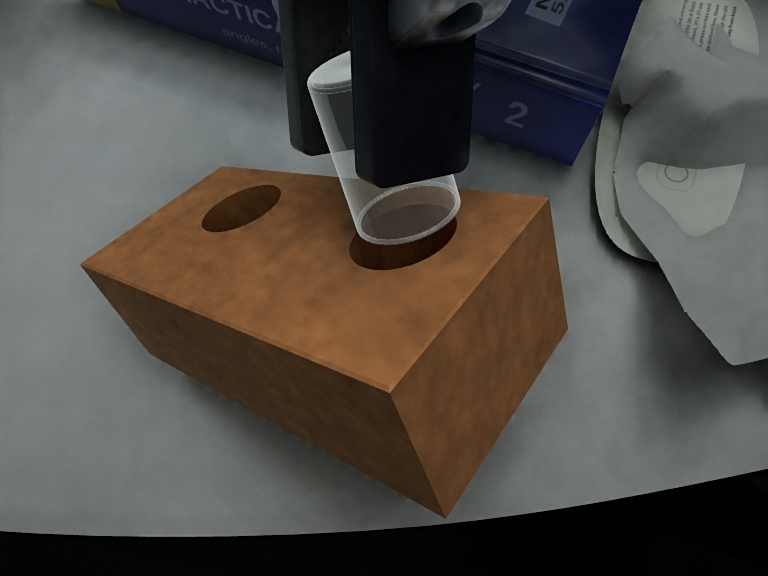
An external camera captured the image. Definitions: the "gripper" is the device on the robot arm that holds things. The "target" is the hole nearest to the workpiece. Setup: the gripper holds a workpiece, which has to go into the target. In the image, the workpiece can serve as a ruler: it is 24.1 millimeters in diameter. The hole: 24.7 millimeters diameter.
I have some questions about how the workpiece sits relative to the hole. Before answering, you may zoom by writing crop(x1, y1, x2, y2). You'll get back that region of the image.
crop(270, 100, 500, 330)
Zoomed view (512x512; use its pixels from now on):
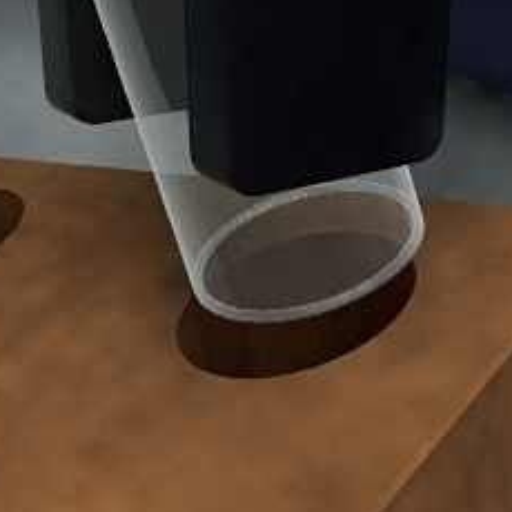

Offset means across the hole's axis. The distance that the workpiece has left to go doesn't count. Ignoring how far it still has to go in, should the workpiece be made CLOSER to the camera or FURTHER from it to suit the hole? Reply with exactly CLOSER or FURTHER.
CLOSER

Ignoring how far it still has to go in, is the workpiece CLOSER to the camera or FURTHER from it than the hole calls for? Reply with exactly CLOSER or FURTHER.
FURTHER

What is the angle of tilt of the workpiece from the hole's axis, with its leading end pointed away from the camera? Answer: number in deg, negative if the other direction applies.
0
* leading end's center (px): (306, 251)
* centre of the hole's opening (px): (293, 300)
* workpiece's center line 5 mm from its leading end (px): (293, 209)
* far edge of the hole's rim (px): (275, 243)
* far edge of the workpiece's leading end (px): (288, 199)
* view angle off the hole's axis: 59 degrees
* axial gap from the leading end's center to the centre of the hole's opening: 2.2 mm
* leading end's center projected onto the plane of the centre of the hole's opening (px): (312, 269)
